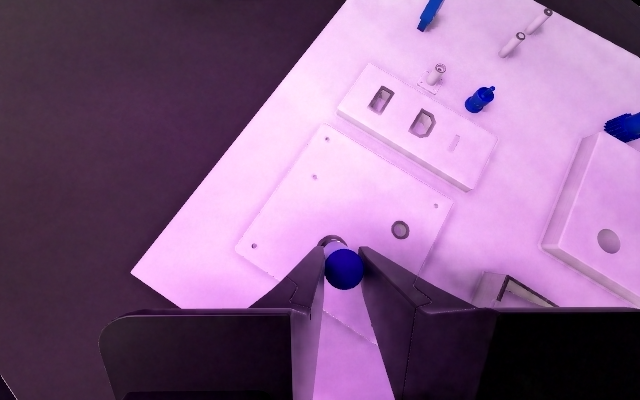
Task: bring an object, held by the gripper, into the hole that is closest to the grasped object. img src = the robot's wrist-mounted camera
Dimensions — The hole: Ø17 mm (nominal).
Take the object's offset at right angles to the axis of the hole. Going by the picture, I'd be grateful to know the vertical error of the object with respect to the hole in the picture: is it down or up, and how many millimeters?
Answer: Down, 1.6 mm

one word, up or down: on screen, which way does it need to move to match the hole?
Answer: up

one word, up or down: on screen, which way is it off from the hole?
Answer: down

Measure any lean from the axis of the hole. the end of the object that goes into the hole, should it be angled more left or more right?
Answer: left

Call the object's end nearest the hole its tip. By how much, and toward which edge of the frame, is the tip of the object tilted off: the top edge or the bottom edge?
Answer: 6° toward the top edge

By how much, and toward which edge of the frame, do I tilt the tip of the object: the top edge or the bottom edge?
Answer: 6° toward the bottom edge
